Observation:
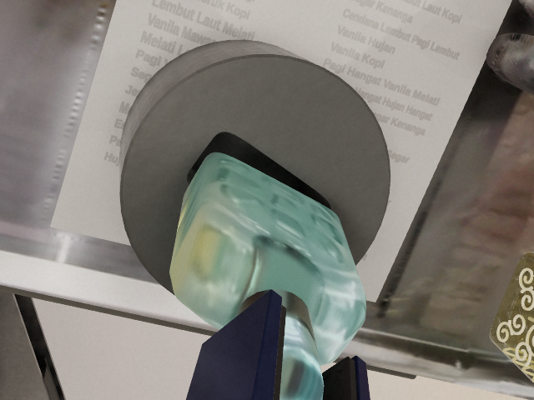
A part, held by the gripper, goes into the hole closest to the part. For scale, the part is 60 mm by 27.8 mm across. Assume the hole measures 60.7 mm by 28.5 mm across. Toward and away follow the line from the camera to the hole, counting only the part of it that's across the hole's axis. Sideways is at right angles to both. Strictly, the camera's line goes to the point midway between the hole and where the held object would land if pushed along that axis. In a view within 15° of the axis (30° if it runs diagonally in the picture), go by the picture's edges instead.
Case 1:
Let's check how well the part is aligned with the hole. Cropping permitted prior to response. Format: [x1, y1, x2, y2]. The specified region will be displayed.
[90, 90, 350, 350]
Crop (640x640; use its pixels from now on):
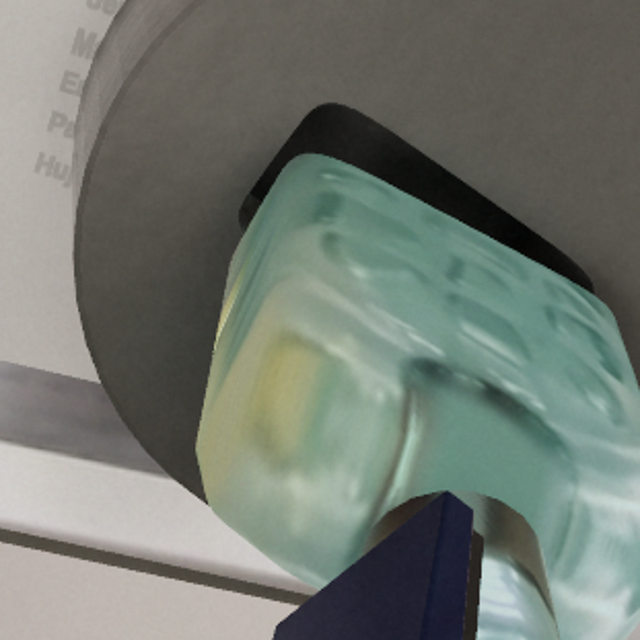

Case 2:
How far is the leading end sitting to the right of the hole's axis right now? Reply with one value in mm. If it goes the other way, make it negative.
-2.7

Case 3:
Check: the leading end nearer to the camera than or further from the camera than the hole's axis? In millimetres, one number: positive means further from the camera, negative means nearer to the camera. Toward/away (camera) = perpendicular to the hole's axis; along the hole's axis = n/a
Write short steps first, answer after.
Leading end at [425, 293], hole at [422, 257]
Gap along the axis ≈ 11.5 mm
Pushed straight in, it lands at [410, 269]
Its miss has a component of 4.2 px further from the camera
Scale that way ≈ 5.56 px/mm
Offset = 4.2 / 5.56 = 0.8 mm
=> +0.8

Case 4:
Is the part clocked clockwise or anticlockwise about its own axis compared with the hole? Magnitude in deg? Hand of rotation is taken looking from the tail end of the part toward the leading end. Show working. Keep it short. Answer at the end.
Across its leading end, its midline runs from [259, 207] to [581, 374]
Matched to the hole, that would run from [273, 187] to [566, 392]
So it's rolled about 8° anticlockwise
=> anticlockwise, 8 degrees

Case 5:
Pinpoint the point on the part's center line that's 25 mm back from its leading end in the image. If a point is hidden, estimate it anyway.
[431, 364]

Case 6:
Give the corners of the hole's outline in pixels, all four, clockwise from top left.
[327, 85], [609, 284], [508, 412], [222, 228]

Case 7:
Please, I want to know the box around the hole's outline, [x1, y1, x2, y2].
[222, 85, 609, 412]

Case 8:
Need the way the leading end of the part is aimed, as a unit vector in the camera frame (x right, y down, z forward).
[-0.04, -0.40, 0.92]

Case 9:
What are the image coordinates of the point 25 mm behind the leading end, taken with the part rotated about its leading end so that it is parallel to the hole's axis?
[460, 352]

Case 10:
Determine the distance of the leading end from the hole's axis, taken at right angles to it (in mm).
2.8 mm
